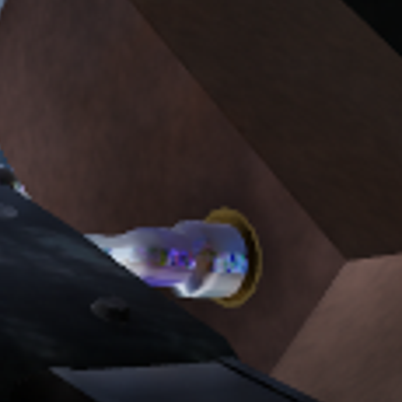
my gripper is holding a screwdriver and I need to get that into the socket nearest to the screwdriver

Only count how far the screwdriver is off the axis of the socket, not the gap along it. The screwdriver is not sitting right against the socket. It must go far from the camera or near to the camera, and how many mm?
Far from the camera, by 2.0 mm.
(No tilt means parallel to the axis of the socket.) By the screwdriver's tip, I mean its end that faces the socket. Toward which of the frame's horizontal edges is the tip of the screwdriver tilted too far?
Toward the bottom edge
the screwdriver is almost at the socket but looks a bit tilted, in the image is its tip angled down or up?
its tip is angled down.
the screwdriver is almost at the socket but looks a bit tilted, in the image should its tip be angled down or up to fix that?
its tip should be angled up.
